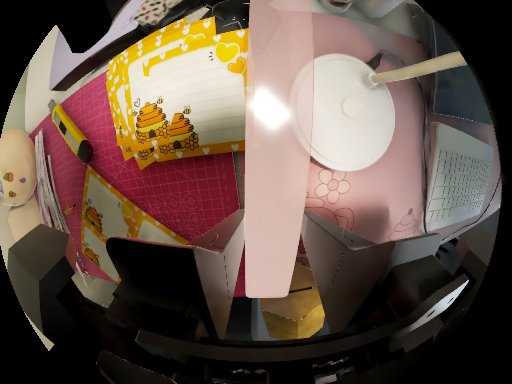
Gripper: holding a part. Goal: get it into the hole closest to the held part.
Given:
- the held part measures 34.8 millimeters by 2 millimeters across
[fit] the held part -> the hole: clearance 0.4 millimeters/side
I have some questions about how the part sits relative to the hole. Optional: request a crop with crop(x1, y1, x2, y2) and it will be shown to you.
crop(160, 130, 390, 360)
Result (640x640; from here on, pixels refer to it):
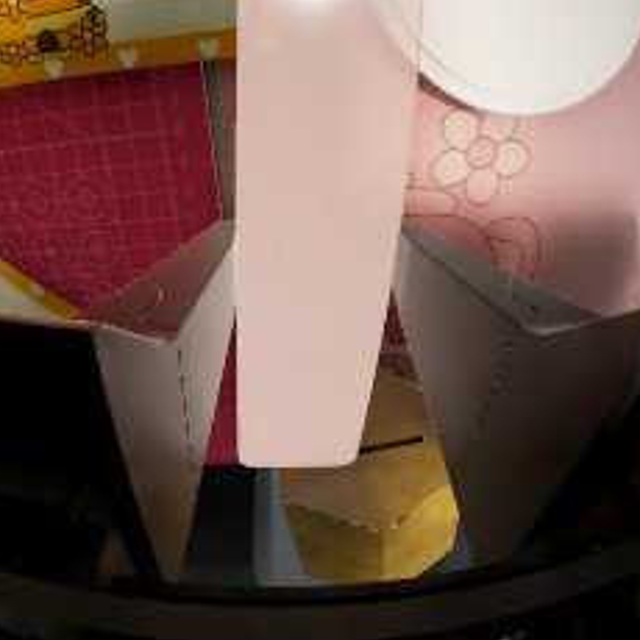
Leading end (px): (297, 464)
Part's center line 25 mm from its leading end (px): (302, 411)
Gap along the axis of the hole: 3.0 mm
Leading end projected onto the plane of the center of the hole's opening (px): (298, 470)
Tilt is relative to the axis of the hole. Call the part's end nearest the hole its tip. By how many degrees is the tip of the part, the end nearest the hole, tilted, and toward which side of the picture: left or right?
11.3° to the left
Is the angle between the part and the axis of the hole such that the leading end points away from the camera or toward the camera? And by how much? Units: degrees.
1.4 degrees away
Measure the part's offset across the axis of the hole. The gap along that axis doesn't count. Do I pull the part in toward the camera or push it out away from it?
Push it out away from the camera, 3.9 mm.
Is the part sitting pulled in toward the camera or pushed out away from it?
Pulled in toward the camera, 3.9 mm.
